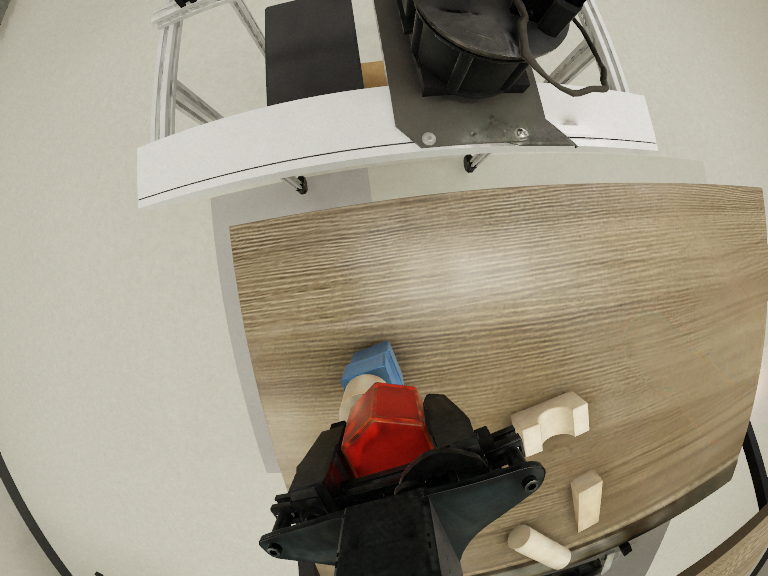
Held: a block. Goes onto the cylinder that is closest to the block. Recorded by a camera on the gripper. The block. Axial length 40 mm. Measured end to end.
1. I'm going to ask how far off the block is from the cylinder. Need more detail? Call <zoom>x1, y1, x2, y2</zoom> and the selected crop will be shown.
<zoom>310, 300, 490, 480</zoom>
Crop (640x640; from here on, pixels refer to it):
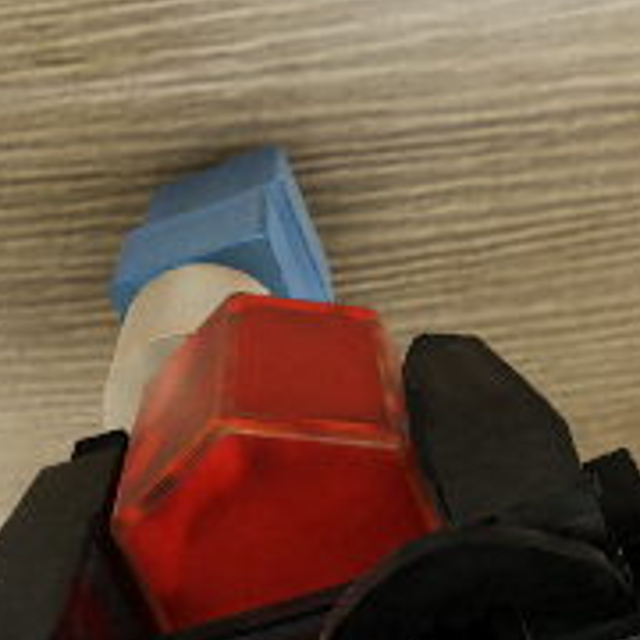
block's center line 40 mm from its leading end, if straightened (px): [284, 551]
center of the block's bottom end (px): [281, 405]

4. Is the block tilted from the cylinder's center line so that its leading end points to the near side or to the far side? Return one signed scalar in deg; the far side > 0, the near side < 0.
0
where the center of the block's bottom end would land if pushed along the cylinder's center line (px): [281, 403]
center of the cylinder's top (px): [196, 418]

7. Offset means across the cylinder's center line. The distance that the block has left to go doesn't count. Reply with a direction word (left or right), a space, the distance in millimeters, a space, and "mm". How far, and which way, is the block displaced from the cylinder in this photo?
right 12.5 mm
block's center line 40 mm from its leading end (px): [283, 554]
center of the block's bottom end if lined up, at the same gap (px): [196, 421]
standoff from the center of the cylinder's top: 0.7 mm

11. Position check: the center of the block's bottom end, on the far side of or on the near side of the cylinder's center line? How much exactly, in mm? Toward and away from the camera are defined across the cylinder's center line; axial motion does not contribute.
near side, 3.4 mm
